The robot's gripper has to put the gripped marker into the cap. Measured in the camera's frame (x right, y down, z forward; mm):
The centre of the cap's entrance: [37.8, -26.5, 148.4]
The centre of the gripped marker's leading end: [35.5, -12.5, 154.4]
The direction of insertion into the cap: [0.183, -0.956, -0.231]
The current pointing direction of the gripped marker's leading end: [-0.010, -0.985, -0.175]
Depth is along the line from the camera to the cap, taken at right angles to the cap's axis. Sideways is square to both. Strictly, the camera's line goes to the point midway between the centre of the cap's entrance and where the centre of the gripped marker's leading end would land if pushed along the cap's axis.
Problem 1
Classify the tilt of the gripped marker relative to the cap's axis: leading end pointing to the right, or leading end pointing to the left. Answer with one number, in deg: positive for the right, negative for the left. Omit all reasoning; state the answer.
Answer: -12
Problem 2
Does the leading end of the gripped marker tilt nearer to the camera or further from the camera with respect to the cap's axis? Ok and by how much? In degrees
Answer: further, 1°
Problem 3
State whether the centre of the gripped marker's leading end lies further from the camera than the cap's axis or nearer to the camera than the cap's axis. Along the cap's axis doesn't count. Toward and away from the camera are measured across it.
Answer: further
